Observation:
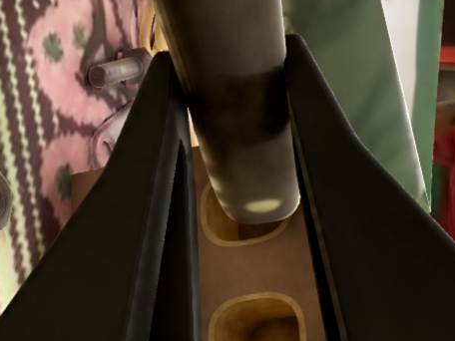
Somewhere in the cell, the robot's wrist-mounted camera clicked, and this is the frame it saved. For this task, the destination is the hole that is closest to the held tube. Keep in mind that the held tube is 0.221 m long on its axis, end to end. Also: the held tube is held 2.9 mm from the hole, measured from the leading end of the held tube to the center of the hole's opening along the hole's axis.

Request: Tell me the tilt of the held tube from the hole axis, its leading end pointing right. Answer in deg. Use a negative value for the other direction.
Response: -15

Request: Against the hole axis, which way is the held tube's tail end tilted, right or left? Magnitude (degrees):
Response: right, 15°

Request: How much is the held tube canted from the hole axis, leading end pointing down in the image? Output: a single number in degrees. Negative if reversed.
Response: 0

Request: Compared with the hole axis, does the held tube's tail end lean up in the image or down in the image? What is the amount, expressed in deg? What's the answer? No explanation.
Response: 0°

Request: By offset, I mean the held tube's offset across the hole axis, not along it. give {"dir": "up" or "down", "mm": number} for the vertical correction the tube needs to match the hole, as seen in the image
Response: {"dir": "down", "mm": 1.2}

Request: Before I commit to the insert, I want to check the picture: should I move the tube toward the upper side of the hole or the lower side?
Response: Move it toward the lower side in the picture.

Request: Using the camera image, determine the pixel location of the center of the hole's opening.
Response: [245, 204]

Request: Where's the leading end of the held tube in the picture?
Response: [260, 193]

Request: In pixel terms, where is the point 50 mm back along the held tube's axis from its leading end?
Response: [239, 99]

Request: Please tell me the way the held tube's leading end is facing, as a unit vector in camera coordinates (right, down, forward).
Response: [0.12, 0.35, 0.93]

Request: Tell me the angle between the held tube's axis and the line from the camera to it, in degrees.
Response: 20°

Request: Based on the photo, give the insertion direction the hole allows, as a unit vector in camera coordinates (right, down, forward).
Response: [0.37, 0.32, 0.87]

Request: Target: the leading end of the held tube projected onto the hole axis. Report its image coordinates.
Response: [241, 200]

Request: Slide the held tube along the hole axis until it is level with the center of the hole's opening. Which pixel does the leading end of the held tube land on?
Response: [264, 197]

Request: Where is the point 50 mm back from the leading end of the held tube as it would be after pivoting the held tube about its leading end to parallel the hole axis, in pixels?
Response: [169, 109]
